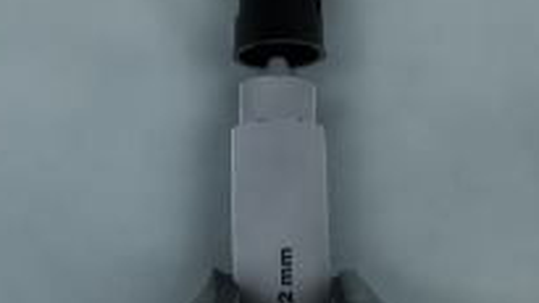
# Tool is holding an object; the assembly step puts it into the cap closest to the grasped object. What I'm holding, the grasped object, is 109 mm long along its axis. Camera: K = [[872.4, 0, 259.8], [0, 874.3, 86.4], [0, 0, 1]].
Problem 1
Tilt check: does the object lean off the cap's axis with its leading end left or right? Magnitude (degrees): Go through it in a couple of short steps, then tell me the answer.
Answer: Leading end at (277, 57)
30 mm back along its center line: (282, 232)
If it were straight, that would be at (282, 232)
The difference has a component of 0.0 px left
At about 6.15 px/mm, that's 0.0 / 6.15 = 0.0 mm
Its tail end leans asin(0.0 / 30) = 0° that way
So: 0°
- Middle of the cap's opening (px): (279, 56)
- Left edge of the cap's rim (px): (239, 57)
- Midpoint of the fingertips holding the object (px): (280, 266)
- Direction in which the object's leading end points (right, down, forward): [-0.02, -0.96, 0.29]
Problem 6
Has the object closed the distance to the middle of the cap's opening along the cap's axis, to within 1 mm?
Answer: Yes
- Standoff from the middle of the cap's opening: 0.7 mm
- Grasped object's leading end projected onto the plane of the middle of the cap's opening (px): (277, 53)
